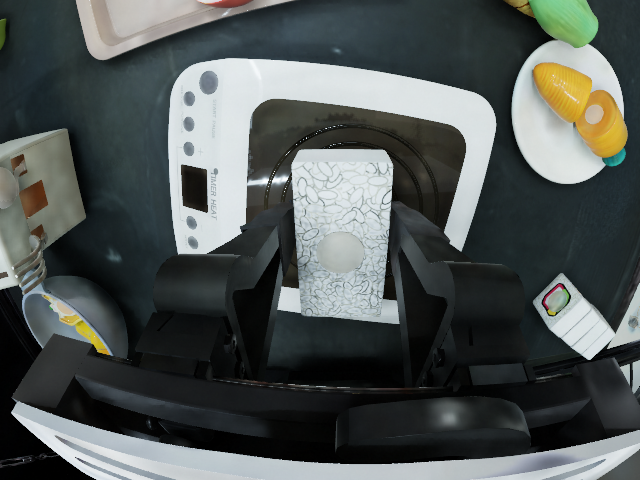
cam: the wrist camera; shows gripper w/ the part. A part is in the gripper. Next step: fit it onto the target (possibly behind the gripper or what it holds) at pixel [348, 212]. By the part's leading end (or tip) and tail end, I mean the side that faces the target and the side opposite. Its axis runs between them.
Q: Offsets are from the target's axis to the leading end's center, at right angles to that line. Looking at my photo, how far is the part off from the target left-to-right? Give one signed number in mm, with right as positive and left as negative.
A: -3.3 mm
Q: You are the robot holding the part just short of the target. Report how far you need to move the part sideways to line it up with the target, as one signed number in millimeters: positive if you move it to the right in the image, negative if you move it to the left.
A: +3.3 mm
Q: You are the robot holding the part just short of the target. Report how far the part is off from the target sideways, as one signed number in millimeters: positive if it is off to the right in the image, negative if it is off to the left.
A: -3.3 mm
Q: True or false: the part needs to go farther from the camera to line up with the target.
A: True
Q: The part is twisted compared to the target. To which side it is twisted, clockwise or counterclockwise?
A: Counterclockwise
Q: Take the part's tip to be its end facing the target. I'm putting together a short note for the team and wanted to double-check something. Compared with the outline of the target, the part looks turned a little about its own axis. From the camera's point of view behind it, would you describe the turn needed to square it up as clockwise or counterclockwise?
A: Clockwise
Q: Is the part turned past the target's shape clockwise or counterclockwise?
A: counterclockwise
